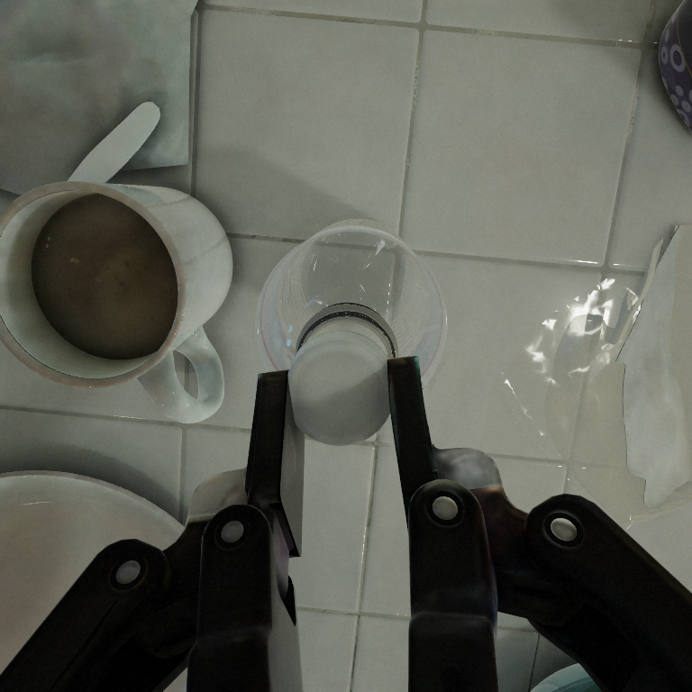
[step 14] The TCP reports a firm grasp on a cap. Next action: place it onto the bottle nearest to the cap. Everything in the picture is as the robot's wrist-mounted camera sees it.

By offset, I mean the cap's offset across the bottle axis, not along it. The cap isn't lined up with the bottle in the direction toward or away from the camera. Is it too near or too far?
Too far
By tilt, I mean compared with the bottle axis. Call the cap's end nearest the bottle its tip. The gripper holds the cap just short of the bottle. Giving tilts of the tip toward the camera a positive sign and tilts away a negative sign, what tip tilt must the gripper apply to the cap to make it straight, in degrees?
+1.9°
